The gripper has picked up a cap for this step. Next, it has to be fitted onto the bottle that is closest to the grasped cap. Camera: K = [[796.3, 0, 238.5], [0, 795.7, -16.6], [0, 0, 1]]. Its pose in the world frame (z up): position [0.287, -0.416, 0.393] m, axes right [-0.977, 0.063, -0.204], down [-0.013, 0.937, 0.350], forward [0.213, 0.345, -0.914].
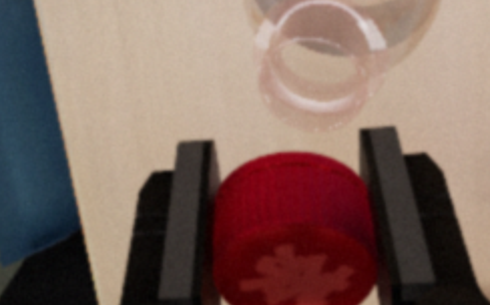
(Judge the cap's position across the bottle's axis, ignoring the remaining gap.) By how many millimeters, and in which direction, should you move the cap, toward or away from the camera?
6.9 mm toward the camera
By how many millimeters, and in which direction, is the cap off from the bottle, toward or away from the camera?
6.9 mm away from the camera
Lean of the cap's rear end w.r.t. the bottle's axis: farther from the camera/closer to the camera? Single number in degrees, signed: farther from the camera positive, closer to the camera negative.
10.7
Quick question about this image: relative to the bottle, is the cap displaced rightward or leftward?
It's displaced rightward.
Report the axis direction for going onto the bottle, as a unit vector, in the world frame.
[0.00, 0.00, -1.00]
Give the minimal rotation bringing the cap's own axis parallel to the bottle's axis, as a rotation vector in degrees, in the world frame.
[14, 11, 0]
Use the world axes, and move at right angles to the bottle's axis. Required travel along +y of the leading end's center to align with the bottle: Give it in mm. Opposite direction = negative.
-7.1
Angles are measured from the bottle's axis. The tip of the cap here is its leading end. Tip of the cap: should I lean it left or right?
Right.
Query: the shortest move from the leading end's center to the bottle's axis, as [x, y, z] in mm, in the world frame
[0.2, -7.1, 0.0]
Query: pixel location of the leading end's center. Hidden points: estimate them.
(291, 206)
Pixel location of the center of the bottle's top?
(311, 85)
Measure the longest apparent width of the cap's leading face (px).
156
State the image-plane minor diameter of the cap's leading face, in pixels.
105
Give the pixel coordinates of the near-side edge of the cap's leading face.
(309, 151)
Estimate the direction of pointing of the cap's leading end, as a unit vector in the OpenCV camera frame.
[0.00, -0.55, 0.83]
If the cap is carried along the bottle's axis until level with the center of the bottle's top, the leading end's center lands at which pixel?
(313, 113)
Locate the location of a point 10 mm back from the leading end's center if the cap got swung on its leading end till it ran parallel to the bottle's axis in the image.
(283, 240)
